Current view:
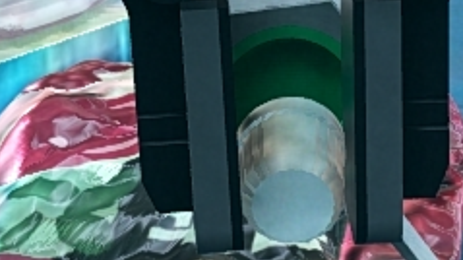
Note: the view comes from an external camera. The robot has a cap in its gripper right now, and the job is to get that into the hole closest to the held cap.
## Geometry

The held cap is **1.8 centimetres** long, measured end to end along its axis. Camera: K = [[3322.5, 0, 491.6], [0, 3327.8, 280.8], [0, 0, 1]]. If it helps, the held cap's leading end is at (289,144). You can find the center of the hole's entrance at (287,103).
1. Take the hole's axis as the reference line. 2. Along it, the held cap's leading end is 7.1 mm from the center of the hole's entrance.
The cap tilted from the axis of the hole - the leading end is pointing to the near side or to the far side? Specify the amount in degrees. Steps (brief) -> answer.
If it were straight, the cap would be seen about 16° from end-on
It's seen about 29° from end-on
Its tail end leans 29 - 16 = 13° to the far side, so its leading end points to the near side
Final answer: 13 deg to the near side
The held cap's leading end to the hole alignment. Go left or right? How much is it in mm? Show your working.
Leading end at (289,144), hole at (287,103)
Gap along the axis ≈ 7.1 mm
Pushed straight in, it lands at (289,131)
Its miss has a component of 1.8 px right
Scale that way ≈ 6.85 px/mm
Offset = 1.8 / 6.85 = 0.3 mm
Final answer: 0.3 mm left
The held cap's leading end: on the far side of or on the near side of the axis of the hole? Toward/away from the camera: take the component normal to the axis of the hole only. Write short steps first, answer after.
Leading end at (289,144), hole at (287,103)
Gap along the axis ≈ 7.1 mm
Pushed straight in, it lands at (289,131)
Its miss has a component of 28.0 px to the far side
Scale that way ≈ 6.6 px/mm
Offset = 28.0 / 6.6 = 4.2 mm
Final answer: far side
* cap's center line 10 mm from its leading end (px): (290,178)
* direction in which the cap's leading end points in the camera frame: [-0.07, -0.52, 0.85]
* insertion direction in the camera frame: [-0.06, -0.31, 0.95]
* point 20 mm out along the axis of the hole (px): (287,141)
